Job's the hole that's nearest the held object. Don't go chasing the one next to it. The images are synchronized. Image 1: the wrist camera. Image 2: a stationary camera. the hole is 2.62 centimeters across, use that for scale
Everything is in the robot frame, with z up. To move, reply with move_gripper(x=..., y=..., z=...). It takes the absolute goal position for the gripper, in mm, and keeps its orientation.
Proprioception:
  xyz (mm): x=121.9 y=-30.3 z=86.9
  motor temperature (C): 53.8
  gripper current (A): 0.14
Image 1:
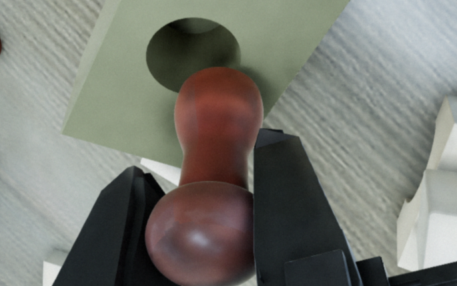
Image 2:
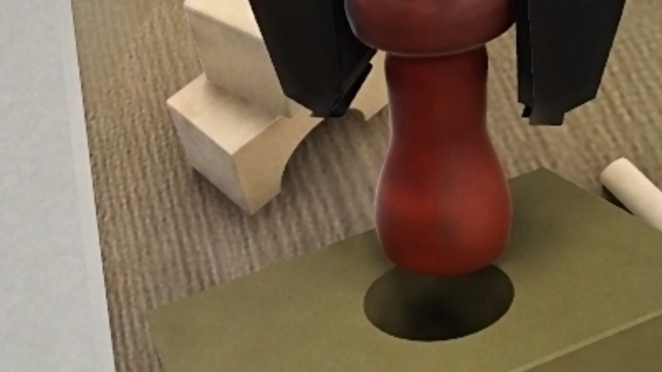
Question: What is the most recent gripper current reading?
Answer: 0.14 A
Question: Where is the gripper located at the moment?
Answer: x=121.9 y=-30.3 z=86.9
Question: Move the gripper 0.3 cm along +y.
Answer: move_gripper(x=121.9, y=-27.3, z=86.9)
